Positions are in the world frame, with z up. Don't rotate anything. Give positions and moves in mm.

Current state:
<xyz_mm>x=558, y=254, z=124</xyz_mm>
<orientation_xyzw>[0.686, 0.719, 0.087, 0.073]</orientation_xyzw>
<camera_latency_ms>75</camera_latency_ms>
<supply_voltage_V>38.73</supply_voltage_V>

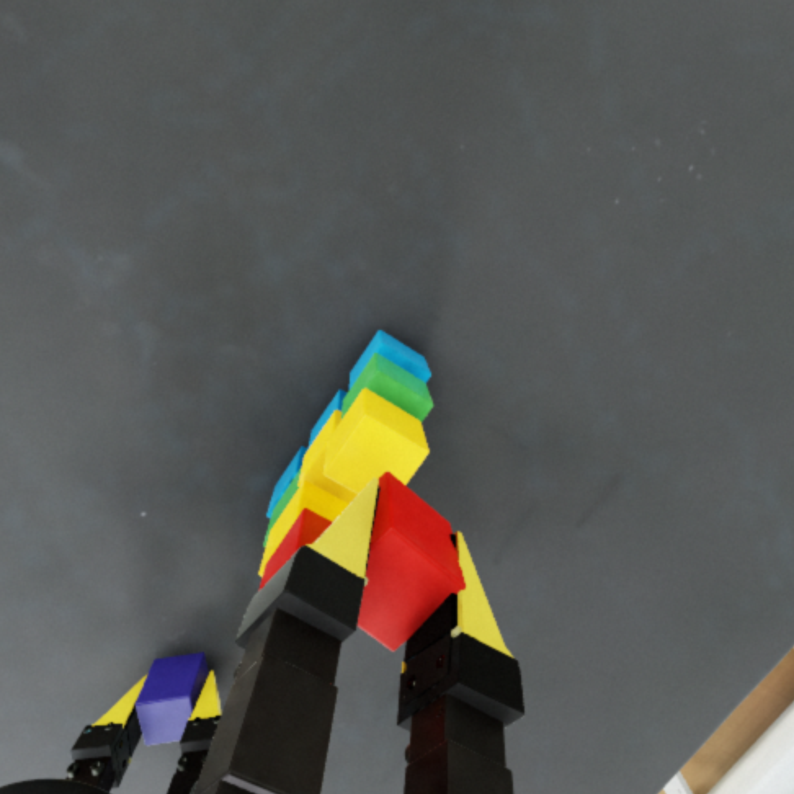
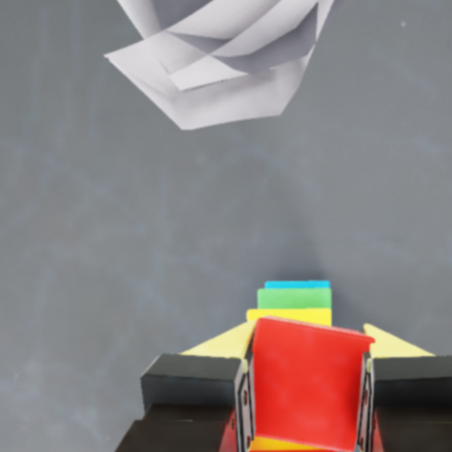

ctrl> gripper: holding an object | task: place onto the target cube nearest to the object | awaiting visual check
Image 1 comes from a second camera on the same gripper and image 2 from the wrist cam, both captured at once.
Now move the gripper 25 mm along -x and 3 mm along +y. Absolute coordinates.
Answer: x=533, y=257, z=124
